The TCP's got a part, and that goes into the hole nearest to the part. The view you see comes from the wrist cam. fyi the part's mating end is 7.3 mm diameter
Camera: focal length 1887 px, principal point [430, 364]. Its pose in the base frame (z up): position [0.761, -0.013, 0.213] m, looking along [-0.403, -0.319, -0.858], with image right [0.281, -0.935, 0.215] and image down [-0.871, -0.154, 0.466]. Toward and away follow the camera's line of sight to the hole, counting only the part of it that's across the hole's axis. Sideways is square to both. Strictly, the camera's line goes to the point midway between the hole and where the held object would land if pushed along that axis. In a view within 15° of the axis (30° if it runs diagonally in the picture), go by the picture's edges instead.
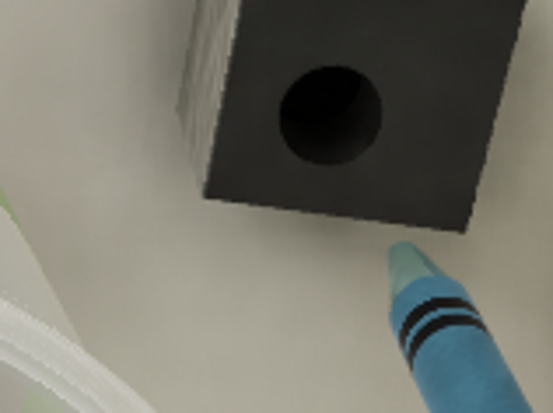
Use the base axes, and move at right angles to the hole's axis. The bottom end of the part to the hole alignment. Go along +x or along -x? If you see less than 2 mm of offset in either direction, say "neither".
+x
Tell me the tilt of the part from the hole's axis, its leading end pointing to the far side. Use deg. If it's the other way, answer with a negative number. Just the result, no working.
-1
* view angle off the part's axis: 28 degrees
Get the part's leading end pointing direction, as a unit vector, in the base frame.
[0.01, 0.01, -1.00]
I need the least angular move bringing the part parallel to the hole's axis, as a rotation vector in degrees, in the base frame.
[-1, 0, 0]
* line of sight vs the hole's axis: 23 degrees
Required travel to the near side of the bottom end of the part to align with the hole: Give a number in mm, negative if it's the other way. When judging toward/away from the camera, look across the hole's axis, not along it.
+6.7
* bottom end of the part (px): [401, 254]
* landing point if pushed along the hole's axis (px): [359, 167]
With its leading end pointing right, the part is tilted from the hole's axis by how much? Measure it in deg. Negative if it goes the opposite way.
0
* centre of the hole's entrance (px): [331, 116]
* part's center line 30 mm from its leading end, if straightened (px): [474, 404]
